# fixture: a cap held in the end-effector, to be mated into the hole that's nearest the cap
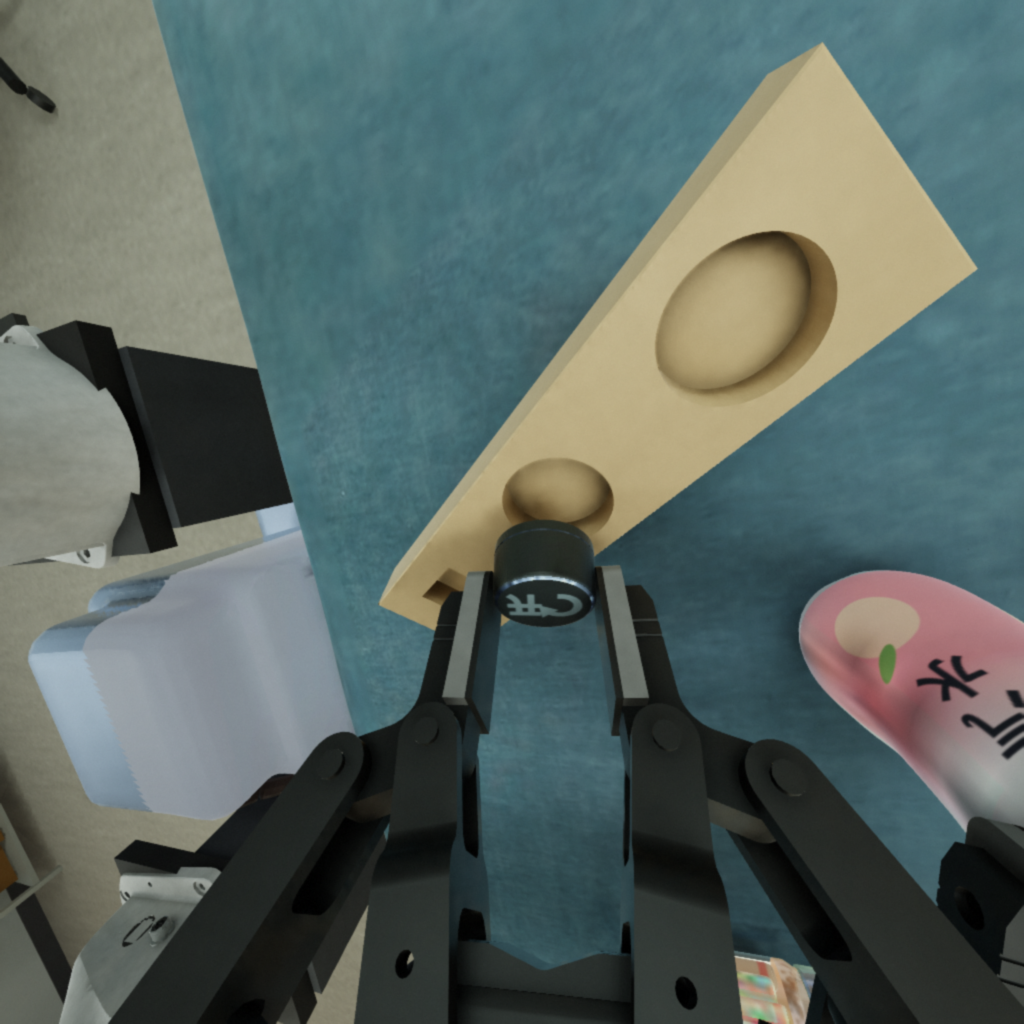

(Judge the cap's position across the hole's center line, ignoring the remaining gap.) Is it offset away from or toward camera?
Away
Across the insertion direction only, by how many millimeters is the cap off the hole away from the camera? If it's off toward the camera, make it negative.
+7.5 mm
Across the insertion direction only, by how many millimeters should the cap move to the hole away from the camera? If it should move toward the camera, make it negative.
-7.5 mm
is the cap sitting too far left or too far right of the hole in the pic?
too far left
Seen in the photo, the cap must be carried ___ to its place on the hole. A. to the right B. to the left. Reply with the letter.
A
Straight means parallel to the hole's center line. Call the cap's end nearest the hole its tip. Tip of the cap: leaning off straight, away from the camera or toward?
Toward
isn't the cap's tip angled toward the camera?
yes
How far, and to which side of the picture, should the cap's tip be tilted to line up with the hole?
4° to the right
